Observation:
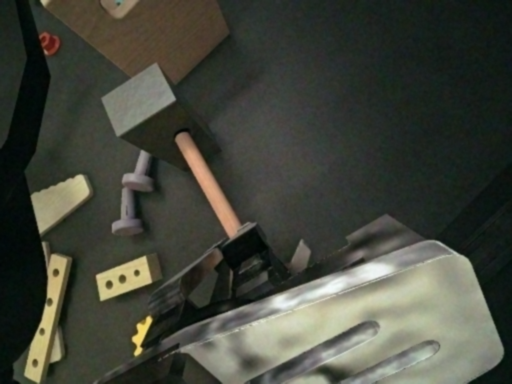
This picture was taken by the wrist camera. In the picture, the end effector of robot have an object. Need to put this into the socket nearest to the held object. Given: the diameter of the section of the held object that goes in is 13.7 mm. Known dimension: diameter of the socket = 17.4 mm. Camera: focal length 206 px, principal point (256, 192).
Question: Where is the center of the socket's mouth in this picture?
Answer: (183, 135)
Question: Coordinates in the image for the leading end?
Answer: (181, 136)
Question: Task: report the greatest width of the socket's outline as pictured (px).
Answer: 20
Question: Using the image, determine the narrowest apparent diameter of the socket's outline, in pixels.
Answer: 12
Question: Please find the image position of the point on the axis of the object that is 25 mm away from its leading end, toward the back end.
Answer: (195, 159)
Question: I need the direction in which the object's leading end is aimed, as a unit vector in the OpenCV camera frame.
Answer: [-0.51, -0.84, 0.18]
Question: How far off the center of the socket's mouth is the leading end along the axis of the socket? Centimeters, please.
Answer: 0.2 cm
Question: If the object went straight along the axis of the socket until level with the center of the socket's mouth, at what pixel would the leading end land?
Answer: (181, 134)
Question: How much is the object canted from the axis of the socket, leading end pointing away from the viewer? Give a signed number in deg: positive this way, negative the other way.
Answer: -2
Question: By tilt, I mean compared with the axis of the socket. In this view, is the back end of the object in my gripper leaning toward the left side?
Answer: No
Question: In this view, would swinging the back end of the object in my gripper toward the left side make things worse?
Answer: No
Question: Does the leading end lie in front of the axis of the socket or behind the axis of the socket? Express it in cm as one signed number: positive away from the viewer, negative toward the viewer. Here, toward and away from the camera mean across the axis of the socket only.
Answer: -0.2
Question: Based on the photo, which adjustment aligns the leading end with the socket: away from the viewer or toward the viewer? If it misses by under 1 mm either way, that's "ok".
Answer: away
